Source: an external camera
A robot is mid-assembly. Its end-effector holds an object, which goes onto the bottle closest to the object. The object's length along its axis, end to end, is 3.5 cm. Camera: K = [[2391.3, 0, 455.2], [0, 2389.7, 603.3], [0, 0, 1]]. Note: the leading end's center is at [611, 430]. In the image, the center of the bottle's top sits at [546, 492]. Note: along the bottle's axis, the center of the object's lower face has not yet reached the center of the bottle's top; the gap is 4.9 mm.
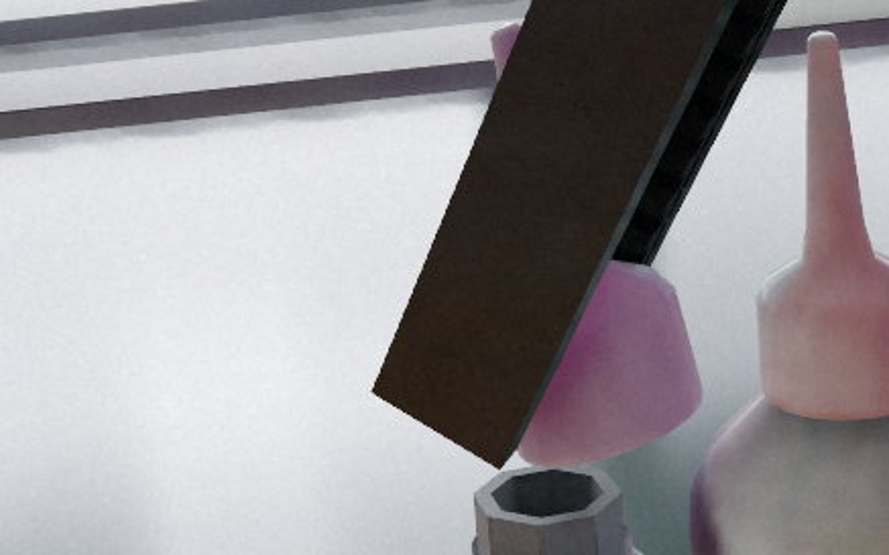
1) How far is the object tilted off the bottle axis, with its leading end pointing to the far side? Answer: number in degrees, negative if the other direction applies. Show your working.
If it were straight, the object would be seen about 66° from end-on
It's seen about 74° from end-on
Its back end leans 74 - 66 = 8° to the far side, so its leading end points to the near side
So: -8

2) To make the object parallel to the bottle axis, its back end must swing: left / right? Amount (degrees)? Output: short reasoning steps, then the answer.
Leading end at [611, 430]
30 mm back along its center line: [517, 87]
If it were straight, that would be at [591, 84]
The difference has a component of 73.9 px left
At about 12.5 px/mm, that's 73.9 / 12.5 = 5.9 mm
Its back end leans asin(5.9 / 30) = 11° that way, so its leading end points right
So: Right, 11°

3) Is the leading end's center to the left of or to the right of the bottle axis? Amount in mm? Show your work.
Leading end at [611, 430], bottle at [546, 492]
Gap along the axis ≈ 4.9 mm
Pushed straight on, it lands at [614, 482]
Its miss has a component of 68.3 px right
Scale that way ≈ 11.65 px/mm
Offset = 68.3 / 11.65 = 5.9 mm
So: Right, 5.9 mm

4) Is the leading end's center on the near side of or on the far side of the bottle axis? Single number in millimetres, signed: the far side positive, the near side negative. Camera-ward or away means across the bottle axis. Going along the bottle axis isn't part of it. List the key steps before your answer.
Leading end at [611, 430], bottle at [546, 492]
Gap along the axis ≈ 4.9 mm
Pushed straight on, it lands at [614, 482]
Its miss has a component of 5.0 px to the far side
Scale that way ≈ 4.98 px/mm
Offset = 5.0 / 4.98 = 1.0 mm
So: 1.0

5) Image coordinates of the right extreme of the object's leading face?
[707, 405]

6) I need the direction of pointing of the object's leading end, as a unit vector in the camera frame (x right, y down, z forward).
[0.28, 0.90, 0.33]

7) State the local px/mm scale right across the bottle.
11.7

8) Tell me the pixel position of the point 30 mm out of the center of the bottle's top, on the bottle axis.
[522, 154]
